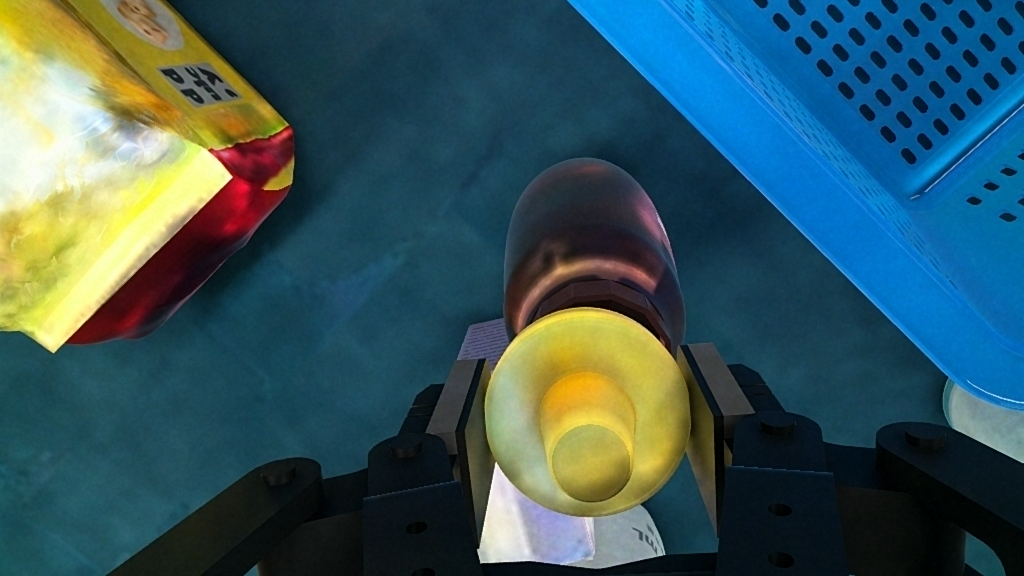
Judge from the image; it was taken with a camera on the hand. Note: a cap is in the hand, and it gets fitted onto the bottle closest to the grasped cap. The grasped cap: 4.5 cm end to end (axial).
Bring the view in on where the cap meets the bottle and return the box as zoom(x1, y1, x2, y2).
zoom(260, 106, 730, 576)
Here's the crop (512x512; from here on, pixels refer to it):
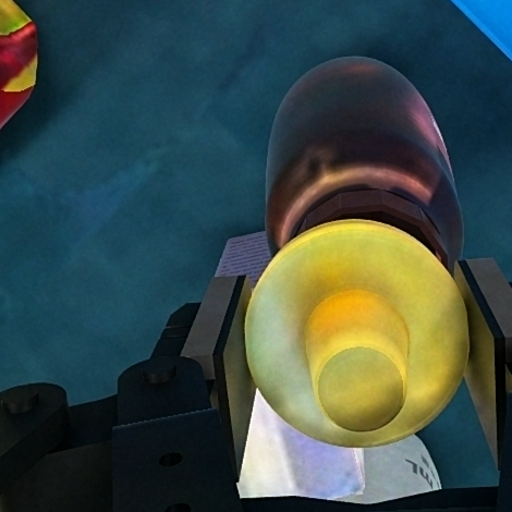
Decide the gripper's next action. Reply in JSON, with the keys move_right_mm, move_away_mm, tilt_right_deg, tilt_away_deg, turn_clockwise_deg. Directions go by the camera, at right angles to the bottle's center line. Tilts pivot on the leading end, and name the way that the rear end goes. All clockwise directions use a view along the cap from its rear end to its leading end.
{"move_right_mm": 3.4, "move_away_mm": -2.0, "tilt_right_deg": -1, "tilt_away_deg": 14, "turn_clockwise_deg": 0}
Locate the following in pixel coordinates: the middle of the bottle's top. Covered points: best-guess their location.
(368, 281)
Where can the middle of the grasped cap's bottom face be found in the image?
(354, 321)
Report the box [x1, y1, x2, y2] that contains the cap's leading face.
[252, 219, 458, 422]
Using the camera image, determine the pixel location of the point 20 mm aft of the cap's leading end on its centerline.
(356, 346)
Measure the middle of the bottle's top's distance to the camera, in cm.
17.3 cm
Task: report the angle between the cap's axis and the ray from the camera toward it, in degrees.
12.1°
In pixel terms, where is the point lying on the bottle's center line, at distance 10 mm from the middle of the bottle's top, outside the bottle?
(370, 301)
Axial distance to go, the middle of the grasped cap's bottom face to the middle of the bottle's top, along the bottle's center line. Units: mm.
14.8 mm
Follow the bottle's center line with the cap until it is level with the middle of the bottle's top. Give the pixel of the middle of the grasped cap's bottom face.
(353, 290)
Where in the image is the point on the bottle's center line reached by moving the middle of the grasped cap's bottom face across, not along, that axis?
(371, 311)
